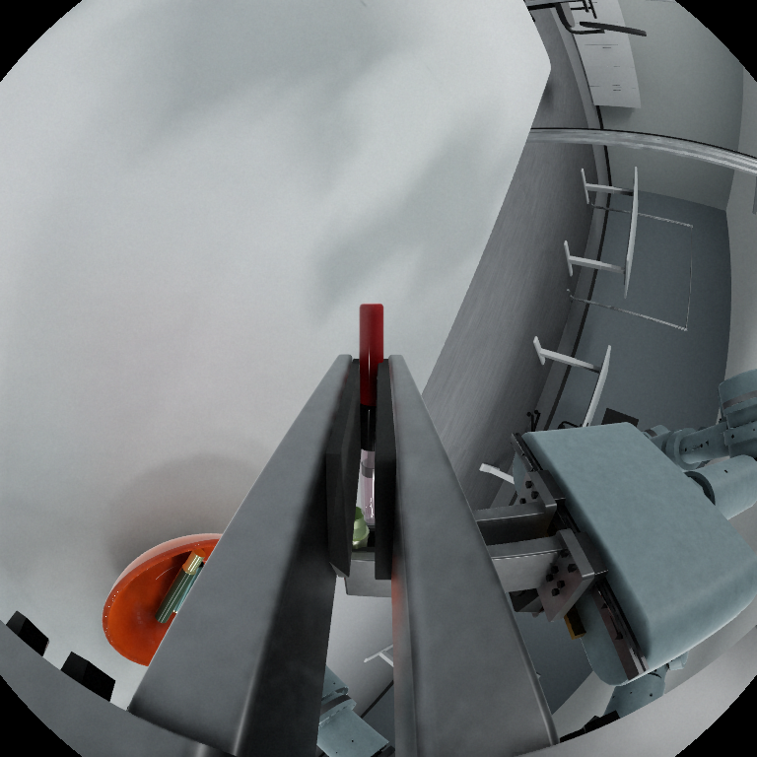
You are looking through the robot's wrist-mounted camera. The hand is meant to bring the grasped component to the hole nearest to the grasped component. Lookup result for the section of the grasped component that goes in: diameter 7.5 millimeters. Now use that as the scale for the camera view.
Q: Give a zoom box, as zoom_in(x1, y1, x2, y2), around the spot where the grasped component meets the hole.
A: zoom_in(300, 440, 440, 580)
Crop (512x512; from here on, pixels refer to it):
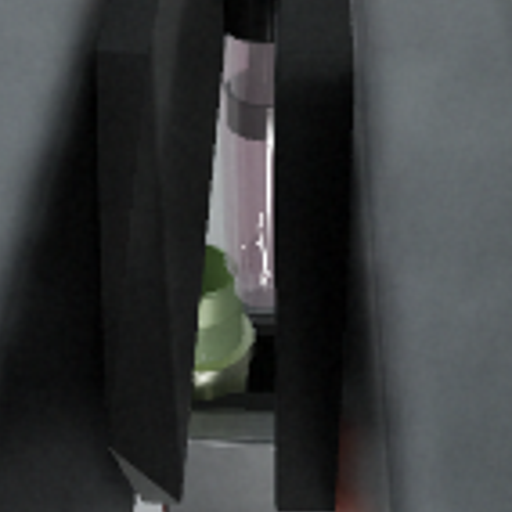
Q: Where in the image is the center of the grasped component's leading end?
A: (264, 288)
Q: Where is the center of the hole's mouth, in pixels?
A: (198, 269)
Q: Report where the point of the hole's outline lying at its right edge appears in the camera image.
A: (233, 269)
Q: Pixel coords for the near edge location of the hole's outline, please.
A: (198, 295)
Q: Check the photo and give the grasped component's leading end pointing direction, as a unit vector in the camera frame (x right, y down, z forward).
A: [0.00, 0.95, 0.31]
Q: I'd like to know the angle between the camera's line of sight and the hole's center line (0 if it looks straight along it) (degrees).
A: 44°
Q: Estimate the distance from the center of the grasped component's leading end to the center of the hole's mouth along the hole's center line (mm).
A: 5.8 mm
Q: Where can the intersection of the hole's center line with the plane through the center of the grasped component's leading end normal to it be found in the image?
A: (196, 230)
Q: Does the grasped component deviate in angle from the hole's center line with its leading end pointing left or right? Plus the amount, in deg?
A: 0°
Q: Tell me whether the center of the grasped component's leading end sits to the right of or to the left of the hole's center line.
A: Right
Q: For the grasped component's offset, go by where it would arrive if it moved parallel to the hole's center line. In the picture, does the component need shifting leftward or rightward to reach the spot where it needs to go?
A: It needs shifting leftward.
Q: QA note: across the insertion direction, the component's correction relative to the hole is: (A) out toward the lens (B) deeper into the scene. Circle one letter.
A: B
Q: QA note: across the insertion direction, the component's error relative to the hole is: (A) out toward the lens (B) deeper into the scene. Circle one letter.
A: A
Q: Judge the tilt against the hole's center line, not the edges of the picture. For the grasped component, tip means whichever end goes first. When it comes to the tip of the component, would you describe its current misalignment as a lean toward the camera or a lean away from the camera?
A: Toward
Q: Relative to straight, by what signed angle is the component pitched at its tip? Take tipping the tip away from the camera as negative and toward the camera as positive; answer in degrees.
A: +5°
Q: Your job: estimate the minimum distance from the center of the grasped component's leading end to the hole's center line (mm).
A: 10.4 mm
